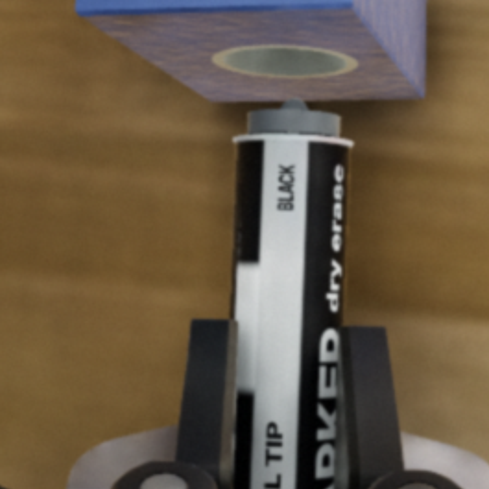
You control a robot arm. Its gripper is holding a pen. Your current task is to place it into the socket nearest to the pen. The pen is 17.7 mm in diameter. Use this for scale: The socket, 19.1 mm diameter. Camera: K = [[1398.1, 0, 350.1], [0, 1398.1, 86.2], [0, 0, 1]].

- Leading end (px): (294, 98)
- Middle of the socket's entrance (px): (285, 62)
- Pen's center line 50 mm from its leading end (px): (281, 443)
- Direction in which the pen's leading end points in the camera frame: [0.03, -0.99, 0.14]
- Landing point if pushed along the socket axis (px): (296, 53)
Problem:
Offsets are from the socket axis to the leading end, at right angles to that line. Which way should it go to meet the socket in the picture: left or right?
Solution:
Left
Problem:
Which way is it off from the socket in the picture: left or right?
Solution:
Right
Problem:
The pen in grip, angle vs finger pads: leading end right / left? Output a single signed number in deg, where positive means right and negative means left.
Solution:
0
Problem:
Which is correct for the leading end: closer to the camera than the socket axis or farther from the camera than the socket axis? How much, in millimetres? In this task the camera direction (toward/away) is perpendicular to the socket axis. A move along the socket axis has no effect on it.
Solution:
Closer, 6 mm
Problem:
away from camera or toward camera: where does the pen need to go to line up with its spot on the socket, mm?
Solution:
away from camera, 6 mm
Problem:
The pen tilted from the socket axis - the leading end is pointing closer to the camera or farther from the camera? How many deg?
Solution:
Closer, 4 deg
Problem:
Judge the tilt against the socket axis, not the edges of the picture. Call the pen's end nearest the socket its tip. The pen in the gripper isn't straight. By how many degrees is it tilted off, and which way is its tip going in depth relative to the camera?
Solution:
4°, tip toward the camera
